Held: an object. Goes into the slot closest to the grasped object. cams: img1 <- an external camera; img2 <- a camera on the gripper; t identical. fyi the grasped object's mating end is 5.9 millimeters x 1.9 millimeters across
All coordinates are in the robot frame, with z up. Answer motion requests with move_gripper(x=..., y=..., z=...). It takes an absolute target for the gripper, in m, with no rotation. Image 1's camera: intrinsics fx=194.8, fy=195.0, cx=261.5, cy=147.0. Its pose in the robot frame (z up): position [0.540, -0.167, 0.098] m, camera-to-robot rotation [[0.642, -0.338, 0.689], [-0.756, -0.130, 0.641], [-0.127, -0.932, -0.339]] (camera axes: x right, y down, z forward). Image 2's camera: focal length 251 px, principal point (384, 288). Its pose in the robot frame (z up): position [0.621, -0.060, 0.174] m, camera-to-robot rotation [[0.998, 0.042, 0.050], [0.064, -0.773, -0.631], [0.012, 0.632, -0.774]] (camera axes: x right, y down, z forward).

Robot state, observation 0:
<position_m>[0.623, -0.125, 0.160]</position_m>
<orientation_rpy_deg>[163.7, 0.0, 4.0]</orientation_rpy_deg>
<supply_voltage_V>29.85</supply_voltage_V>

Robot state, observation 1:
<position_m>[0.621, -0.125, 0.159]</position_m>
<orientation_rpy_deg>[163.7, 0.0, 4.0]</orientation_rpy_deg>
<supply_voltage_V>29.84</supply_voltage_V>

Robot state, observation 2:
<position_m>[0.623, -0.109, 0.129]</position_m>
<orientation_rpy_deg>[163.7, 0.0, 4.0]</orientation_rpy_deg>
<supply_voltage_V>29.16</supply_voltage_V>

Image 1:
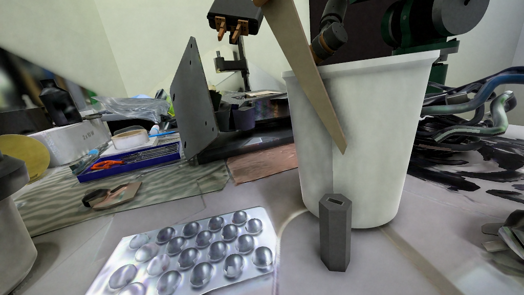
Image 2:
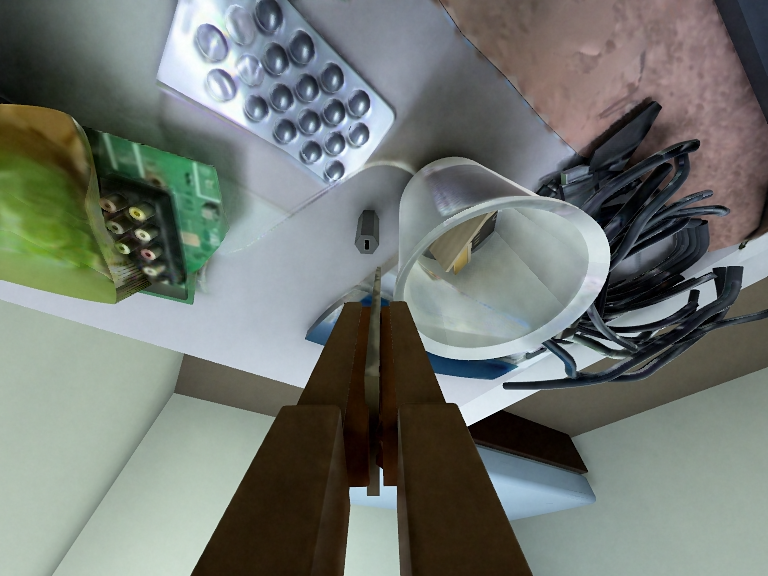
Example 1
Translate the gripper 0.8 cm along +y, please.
move_gripper(x=0.623, y=-0.101, z=0.129)
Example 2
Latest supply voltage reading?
29.16 V
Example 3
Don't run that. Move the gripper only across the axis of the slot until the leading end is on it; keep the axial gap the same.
move_gripper(x=0.615, y=-0.108, z=0.129)
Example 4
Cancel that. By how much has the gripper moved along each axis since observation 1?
[0.002, 0.016, -0.030]
